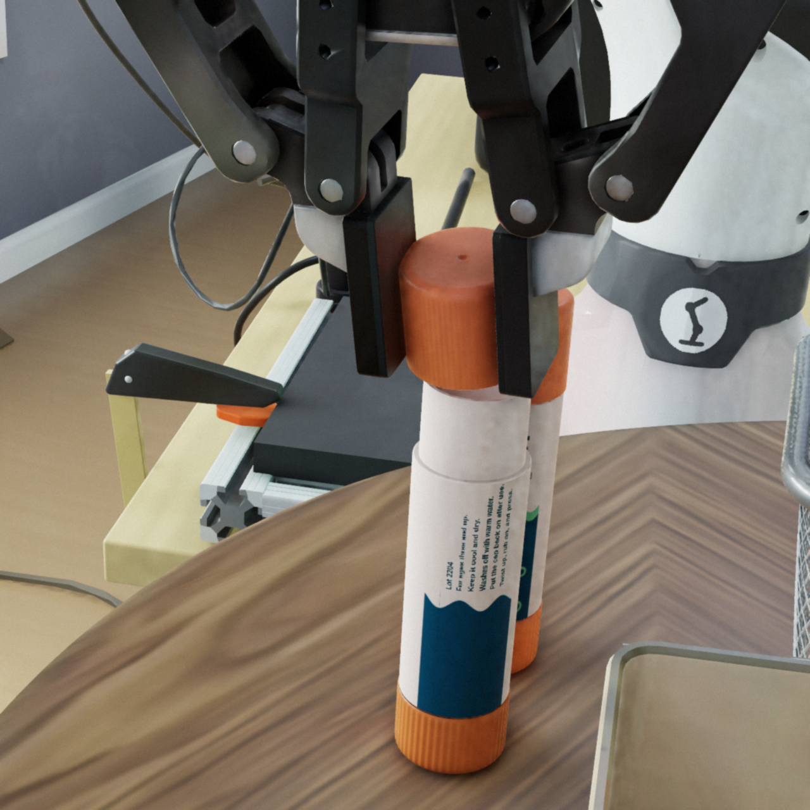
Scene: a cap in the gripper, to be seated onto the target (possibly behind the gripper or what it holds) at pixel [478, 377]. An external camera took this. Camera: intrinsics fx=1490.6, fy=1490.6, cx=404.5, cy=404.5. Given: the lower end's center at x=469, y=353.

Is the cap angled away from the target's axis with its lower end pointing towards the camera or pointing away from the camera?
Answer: Away

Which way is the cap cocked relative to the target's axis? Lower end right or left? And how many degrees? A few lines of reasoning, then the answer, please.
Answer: Lower end at x=469, y=353
20 mm back along its center line: x=463, y=275
If it were straight, that would be at x=476, y=266
The difference has a component of 11.5 px left
At about 4.74 px/mm, that's 11.5 / 4.74 = 2.4 mm
Its top leans asin(2.4 / 20) = 7° that way, so its lower end points right
=> 7° right

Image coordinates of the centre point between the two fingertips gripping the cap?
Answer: x=459, y=362

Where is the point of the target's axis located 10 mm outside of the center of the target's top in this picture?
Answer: x=481, y=335

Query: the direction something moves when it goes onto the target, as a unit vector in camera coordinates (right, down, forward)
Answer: [-0.05, 0.90, 0.43]

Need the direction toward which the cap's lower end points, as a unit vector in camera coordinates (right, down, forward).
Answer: [0.08, 0.80, 0.60]

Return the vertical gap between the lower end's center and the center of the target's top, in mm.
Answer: 5.7

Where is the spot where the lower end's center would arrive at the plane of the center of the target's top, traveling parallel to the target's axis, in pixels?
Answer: x=467, y=377

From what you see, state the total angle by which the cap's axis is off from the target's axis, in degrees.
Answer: 14
